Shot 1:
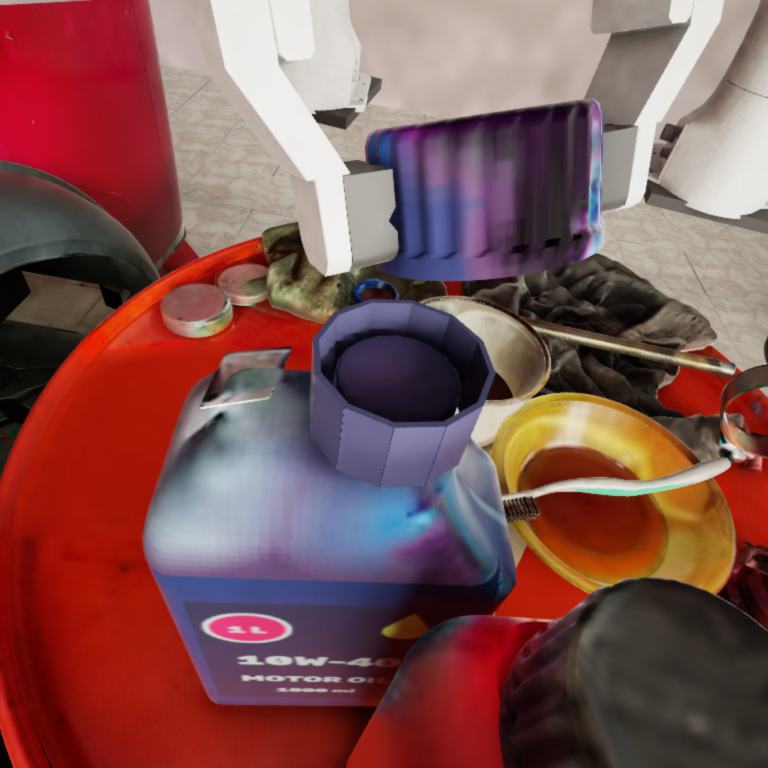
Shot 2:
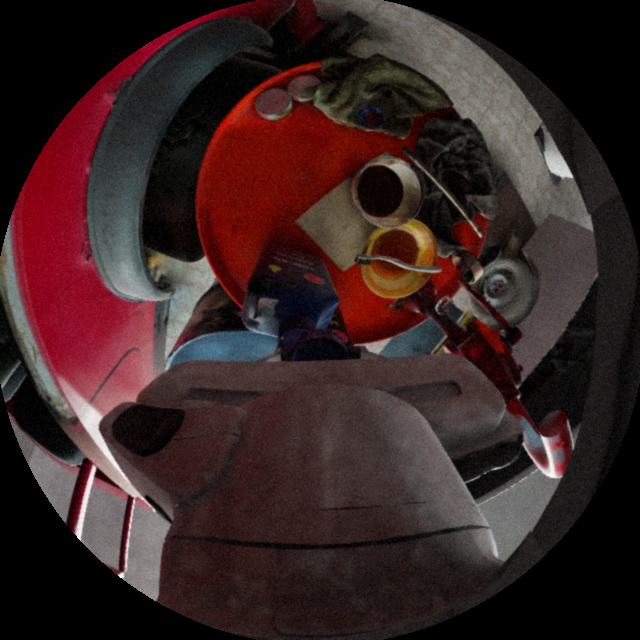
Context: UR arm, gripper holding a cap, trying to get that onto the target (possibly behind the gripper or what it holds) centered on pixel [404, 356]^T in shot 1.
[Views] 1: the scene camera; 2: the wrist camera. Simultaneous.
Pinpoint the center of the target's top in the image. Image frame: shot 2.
(298,346)
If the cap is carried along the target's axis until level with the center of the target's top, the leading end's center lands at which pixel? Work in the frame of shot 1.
(460,324)
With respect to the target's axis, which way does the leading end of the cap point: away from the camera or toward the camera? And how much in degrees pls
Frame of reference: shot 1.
toward, 17°
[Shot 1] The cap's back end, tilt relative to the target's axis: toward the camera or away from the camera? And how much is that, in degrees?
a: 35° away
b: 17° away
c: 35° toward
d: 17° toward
b
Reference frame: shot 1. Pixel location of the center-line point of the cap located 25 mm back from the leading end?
(478,123)
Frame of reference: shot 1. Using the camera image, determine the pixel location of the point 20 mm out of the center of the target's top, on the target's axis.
(420,285)
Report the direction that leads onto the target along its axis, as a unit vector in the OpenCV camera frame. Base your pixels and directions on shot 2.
[-0.12, -0.56, 0.82]
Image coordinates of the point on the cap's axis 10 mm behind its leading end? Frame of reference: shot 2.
(320,359)
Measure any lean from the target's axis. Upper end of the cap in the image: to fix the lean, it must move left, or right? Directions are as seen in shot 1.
right
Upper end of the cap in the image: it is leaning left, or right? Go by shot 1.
left
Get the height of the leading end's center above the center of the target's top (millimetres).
22 mm
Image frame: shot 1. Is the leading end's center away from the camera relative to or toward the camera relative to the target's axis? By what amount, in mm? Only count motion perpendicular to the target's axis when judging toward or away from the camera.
away, 17 mm
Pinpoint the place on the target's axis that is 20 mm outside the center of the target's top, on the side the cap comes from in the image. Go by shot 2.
(299,361)
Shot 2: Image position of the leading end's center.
(320,355)
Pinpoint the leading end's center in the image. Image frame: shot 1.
(484,249)
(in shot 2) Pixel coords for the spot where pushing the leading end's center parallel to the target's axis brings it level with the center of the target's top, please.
(318,339)
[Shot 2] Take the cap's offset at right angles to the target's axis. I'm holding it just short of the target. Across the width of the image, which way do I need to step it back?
To the left.
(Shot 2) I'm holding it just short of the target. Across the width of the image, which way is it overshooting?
To the right.
